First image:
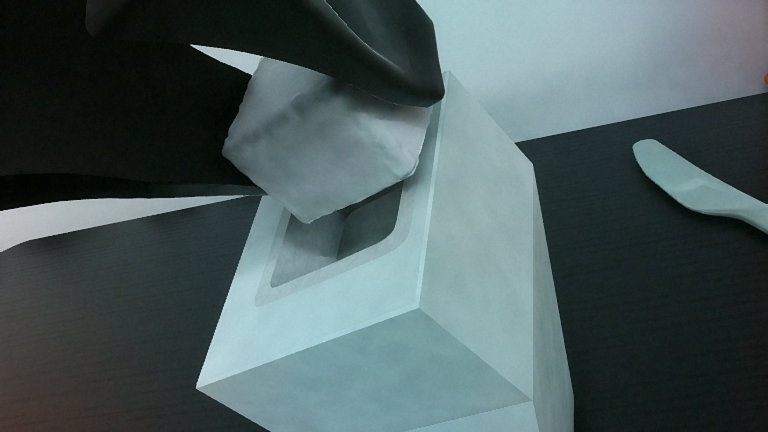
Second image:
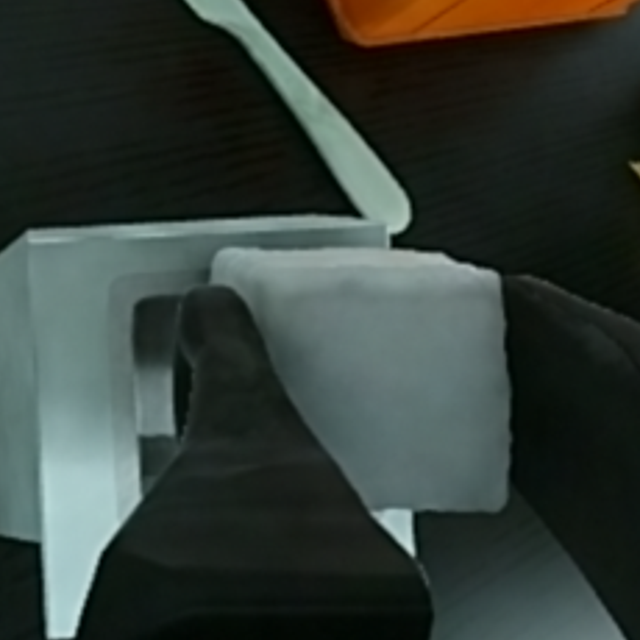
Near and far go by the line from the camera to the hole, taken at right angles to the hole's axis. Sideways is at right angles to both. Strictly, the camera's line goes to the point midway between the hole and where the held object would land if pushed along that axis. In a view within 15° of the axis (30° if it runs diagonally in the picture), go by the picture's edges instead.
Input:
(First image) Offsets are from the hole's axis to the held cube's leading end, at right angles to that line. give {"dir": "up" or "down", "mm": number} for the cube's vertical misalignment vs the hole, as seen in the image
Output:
{"dir": "up", "mm": 13.4}
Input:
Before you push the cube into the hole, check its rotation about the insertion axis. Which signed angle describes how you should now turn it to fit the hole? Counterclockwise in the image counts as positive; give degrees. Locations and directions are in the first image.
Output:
+3°
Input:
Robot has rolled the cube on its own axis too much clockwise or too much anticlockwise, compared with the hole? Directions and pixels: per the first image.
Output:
clockwise
